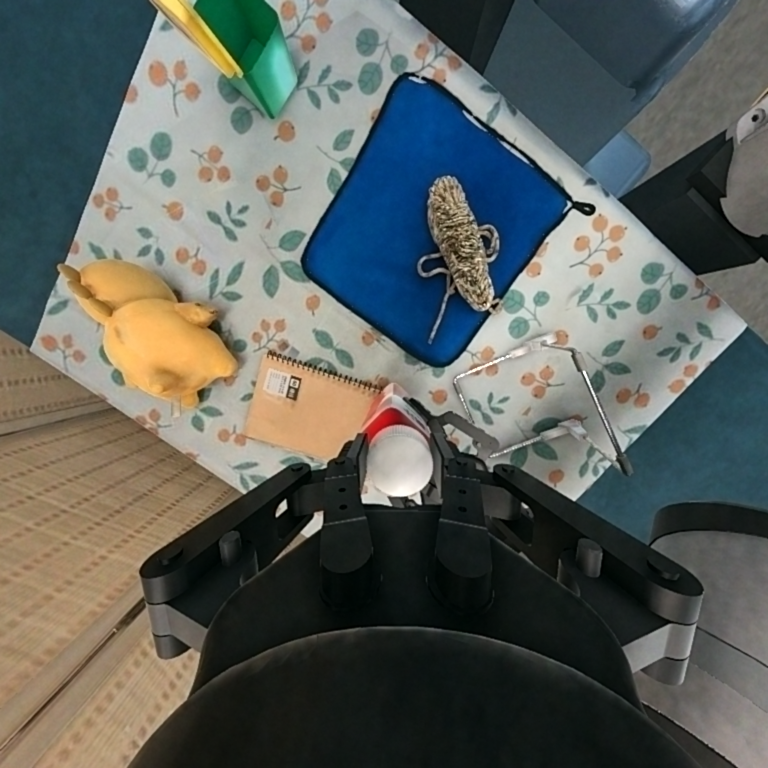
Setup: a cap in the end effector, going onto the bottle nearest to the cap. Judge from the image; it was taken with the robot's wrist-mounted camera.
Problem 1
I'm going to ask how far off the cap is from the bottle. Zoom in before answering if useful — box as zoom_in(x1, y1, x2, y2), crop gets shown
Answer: zoom_in(330, 360, 500, 530)
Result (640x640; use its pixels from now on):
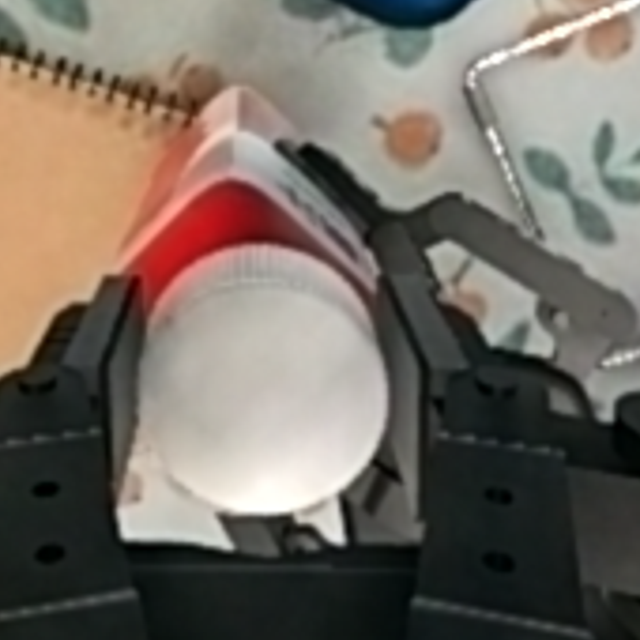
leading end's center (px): [260, 355]
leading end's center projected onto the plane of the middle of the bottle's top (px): [259, 339]
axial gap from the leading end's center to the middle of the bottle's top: 6.3 mm
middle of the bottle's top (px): [231, 435]
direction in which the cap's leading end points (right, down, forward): [0.05, -0.16, 0.99]
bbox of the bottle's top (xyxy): [145, 354, 319, 514]
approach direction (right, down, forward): [0.05, -0.17, 0.98]
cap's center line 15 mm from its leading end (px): [261, 397]

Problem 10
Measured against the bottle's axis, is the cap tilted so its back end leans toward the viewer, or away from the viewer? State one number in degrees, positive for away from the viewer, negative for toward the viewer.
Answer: -1
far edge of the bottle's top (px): [231, 516]

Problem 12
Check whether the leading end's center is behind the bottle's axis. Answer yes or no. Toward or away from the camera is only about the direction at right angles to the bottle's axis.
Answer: no
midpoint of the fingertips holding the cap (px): [260, 340]
